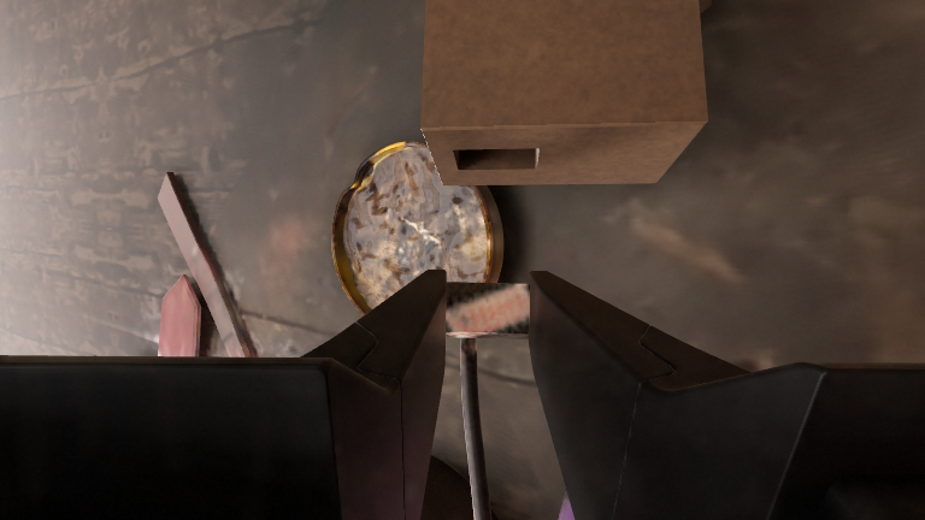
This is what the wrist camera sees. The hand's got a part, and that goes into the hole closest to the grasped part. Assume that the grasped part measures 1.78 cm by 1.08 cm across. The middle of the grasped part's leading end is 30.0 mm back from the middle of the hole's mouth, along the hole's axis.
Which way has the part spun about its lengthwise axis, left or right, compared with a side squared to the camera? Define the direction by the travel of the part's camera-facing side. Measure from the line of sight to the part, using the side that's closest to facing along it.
left

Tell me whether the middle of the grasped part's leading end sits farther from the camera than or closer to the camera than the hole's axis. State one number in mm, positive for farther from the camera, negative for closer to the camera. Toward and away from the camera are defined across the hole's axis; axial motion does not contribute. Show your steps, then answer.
Leading end at (487, 287), hole at (496, 159)
Gap along the axis ≈ 30.0 mm
Pushed straight in, it lands at (488, 156)
Its miss has a component of 3.9 px closer to the camera
Scale that way ≈ 1.73 px/mm
Offset = 3.9 / 1.73 = 2.3 mm
Answer: -2.3

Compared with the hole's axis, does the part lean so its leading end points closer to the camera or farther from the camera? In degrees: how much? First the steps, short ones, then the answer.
If it were straight, the part would be seen about 82° from end-on
It's seen about 78° from end-on
Its tail end leans 82 - 78 = 4° closer to the camera, so its leading end points farther from the camera
Answer: 4 degrees farther

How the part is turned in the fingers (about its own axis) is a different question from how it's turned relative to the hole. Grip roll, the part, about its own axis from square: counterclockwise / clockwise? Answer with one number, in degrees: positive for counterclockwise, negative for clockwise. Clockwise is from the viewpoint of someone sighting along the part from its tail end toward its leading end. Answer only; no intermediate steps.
7

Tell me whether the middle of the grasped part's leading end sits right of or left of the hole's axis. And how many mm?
1.8 mm left

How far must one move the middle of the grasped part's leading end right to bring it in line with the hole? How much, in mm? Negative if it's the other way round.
1.8

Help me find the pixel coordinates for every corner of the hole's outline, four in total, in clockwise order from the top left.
(452, 149), (539, 148), (536, 168), (458, 170)

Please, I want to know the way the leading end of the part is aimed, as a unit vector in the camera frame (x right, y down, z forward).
[0.04, -0.97, 0.26]

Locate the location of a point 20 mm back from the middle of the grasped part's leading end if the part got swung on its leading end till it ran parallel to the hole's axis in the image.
(485, 383)

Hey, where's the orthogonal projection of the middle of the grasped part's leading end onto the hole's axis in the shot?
(495, 289)
